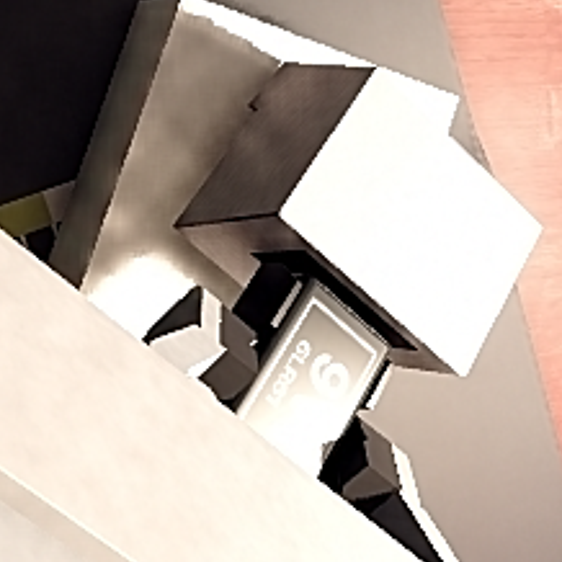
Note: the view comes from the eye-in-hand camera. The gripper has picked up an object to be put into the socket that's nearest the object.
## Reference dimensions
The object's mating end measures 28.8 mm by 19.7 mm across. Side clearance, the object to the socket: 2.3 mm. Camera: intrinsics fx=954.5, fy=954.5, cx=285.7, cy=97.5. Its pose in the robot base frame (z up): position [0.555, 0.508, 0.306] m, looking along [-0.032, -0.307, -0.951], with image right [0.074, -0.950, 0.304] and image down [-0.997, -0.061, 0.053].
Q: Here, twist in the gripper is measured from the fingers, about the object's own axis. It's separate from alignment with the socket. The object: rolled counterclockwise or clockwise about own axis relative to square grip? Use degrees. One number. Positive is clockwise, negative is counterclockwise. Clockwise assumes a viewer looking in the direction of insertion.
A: 2

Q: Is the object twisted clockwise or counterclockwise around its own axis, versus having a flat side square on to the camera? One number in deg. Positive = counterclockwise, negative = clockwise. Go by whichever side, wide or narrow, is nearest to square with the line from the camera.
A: -29

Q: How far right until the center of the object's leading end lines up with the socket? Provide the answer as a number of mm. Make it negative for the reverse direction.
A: -0.3

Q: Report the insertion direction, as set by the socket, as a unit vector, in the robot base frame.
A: [0.76, -0.59, -0.28]

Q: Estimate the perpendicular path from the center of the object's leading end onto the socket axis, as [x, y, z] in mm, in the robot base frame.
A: [0.3, 0.3, 0.2]

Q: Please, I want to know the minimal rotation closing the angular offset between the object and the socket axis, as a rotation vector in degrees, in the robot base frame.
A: [-1, -1, 0]

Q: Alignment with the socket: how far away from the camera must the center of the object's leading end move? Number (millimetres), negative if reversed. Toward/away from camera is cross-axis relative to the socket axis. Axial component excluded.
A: -0.4

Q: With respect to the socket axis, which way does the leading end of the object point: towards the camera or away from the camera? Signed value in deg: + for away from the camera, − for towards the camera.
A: 1
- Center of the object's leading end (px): (331, 303)
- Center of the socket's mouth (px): (331, 300)
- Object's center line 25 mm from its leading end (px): (268, 408)
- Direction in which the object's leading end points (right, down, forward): [0.52, -0.73, 0.44]
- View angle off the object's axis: 72°
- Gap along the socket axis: 0.6 mm
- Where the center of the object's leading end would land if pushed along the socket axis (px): (332, 301)
